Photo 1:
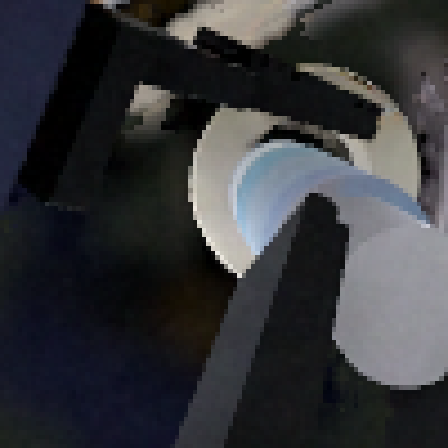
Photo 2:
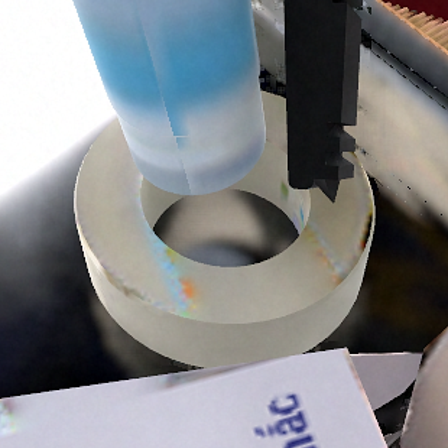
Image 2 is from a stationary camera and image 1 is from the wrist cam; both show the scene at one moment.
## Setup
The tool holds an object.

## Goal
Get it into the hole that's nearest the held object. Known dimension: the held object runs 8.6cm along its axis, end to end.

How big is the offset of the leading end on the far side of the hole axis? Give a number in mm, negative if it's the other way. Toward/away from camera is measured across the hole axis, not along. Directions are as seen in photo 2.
+5.8
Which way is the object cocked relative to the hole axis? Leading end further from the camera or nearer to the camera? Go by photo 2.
Further
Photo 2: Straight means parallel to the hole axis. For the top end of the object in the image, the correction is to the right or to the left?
right
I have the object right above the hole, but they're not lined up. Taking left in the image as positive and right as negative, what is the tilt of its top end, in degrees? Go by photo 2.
7°
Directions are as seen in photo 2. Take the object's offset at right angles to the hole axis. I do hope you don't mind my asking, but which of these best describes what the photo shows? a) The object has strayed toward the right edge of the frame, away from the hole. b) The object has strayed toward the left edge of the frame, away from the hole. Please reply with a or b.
b
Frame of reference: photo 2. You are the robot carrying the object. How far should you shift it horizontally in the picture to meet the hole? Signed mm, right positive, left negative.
+4.0 mm
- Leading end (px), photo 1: x=281, y=193
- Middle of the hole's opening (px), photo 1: x=307, y=179
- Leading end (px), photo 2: x=198, y=138
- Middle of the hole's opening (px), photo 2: x=226, y=196
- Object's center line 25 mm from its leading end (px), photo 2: x=170, y=23
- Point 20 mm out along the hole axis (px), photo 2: x=224, y=112
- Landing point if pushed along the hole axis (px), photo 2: x=200, y=167
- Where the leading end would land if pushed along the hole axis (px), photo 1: x=277, y=193
